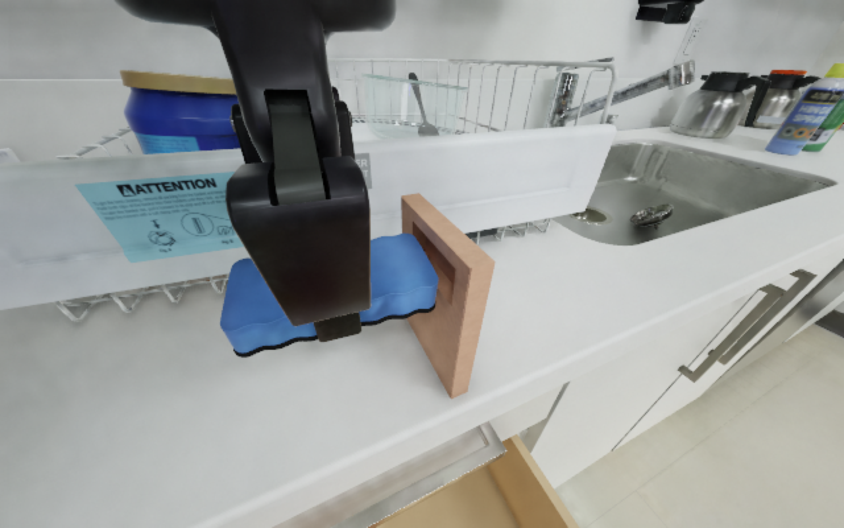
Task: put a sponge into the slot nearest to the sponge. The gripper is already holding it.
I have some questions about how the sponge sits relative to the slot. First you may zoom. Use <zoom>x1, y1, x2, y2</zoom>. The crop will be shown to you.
<zoom>150, 80, 530, 460</zoom>
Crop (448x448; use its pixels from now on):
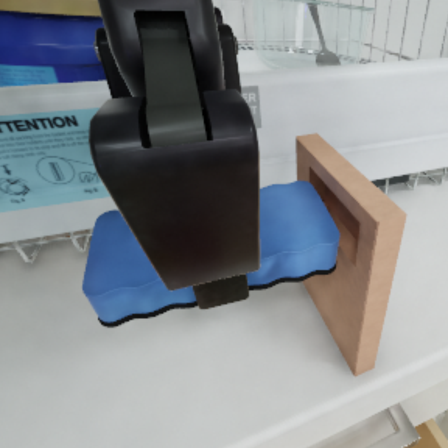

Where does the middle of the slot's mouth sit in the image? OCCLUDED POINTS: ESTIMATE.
(330, 212)

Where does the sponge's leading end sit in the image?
(324, 221)

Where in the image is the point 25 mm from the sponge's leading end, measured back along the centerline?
(278, 230)

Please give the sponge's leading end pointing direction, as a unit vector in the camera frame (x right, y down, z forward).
[0.94, -0.18, 0.29]

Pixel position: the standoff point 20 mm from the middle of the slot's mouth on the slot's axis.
(294, 221)

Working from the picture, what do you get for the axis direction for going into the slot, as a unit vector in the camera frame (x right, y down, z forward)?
[0.91, -0.23, 0.35]

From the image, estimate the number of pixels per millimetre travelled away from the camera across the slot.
0.7

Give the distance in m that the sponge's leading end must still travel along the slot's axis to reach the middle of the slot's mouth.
0.0022 m

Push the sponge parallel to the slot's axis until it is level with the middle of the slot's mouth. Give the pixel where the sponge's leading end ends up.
(328, 220)

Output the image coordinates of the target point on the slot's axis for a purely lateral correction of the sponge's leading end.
(326, 213)

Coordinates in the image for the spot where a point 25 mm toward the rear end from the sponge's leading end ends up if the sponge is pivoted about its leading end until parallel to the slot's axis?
(279, 233)

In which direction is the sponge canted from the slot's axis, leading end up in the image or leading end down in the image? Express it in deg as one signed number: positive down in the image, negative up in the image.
+2.8

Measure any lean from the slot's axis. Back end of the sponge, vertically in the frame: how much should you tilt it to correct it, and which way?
2.8°, down

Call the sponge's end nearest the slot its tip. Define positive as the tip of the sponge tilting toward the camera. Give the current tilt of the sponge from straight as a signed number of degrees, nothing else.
3.5

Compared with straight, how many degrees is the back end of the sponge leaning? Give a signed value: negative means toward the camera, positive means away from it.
+3.5°

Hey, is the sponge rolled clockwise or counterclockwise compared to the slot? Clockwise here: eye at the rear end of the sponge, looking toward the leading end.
clockwise

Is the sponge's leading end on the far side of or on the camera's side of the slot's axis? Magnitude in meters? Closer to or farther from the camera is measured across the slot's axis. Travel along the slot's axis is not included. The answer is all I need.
0.0059 m to the far side
